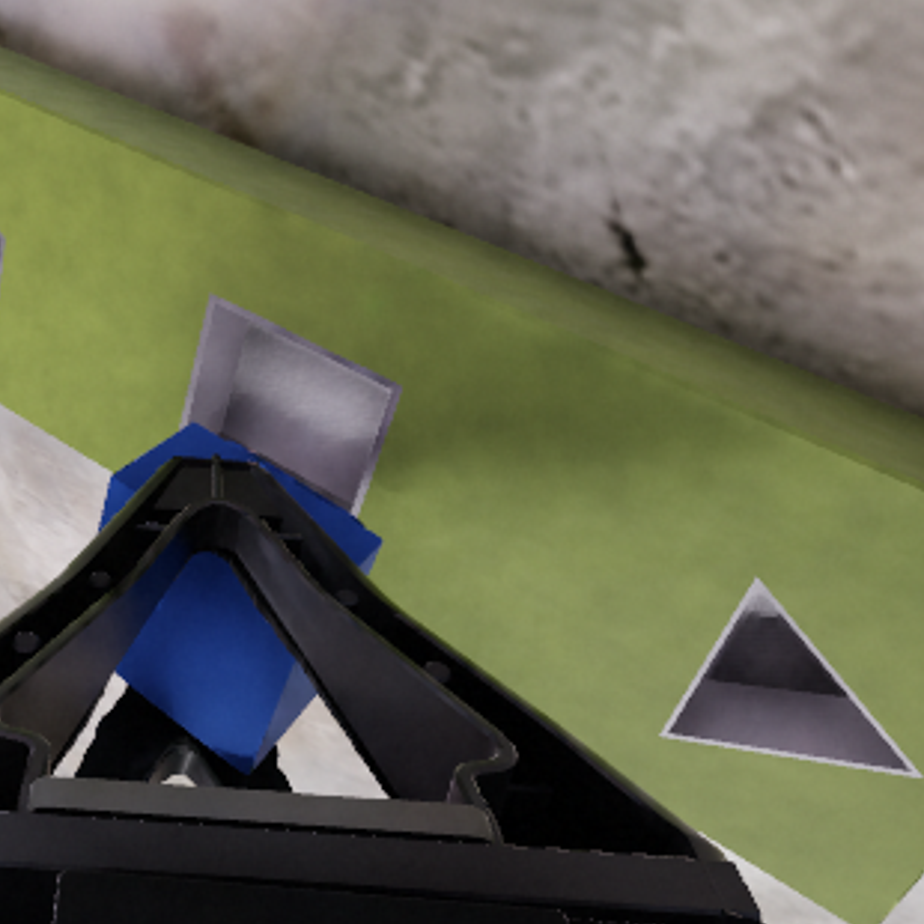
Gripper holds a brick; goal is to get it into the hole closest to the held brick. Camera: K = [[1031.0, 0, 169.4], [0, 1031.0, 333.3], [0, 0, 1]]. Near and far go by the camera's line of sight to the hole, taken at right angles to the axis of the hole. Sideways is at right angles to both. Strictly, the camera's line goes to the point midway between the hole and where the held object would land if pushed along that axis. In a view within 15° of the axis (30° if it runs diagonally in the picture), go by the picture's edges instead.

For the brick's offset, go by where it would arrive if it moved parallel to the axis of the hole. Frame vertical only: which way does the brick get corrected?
Toward the top
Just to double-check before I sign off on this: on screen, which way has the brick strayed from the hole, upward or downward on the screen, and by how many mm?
Downward, 13.4 mm
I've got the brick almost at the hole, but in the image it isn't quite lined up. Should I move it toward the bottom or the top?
top
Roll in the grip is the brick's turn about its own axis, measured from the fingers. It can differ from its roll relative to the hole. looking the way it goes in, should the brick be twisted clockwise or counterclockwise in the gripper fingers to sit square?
counterclockwise
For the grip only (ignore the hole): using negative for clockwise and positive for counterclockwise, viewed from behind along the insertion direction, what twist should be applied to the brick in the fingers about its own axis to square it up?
8°
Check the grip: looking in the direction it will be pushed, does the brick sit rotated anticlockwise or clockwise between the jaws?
It sits rotated clockwise between the jaws.
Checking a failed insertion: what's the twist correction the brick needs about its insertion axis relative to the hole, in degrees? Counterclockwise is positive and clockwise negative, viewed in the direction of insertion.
3°
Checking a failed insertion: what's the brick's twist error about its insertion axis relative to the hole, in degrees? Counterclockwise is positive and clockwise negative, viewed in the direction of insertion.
-3°
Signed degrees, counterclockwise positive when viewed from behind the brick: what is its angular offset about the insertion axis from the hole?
-3
